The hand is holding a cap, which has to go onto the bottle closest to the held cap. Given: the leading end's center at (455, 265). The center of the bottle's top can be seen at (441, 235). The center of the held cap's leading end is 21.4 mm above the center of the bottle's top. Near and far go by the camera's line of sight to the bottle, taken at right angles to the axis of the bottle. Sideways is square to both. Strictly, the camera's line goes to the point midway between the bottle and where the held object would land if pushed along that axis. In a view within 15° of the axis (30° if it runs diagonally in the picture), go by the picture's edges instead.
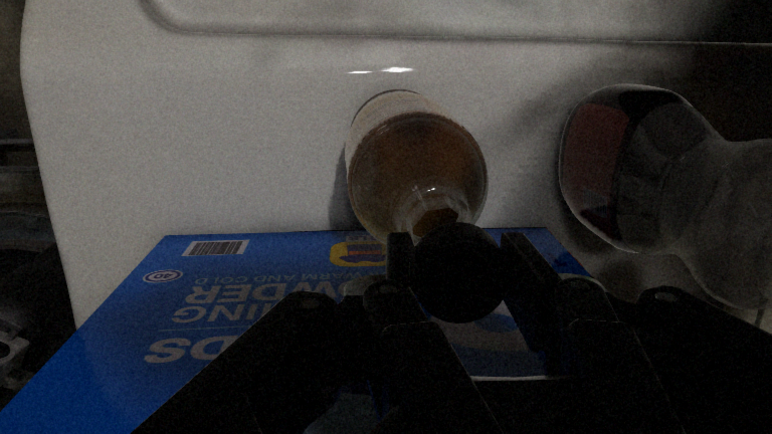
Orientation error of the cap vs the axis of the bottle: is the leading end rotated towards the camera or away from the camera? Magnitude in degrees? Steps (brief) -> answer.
If it were straight, the cap would be seen about 27° from end-on
It's seen about 26° from end-on
Its back end leans 27 - 26 = 1° towards the camera, so its leading end points away from the camera
Final answer: away, 1°
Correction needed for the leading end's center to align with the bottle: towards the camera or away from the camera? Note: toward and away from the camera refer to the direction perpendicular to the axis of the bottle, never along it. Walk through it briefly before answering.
Leading end at (455, 265), bottle at (441, 235)
Gap along the axis ≈ 21.4 mm
Pushed straight on, it lands at (444, 240)
Its miss has a component of 5.5 px away from the camera
Scale that way ≈ 2.51 px/mm
Offset = 5.5 / 2.51 = 2.2 mm
Final answer: towards
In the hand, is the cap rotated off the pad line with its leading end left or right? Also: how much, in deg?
left, 1°
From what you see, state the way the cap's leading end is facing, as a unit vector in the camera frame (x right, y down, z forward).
[-0.05, -0.32, 0.95]
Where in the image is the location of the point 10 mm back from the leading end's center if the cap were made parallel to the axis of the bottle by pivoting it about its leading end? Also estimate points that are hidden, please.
(461, 279)
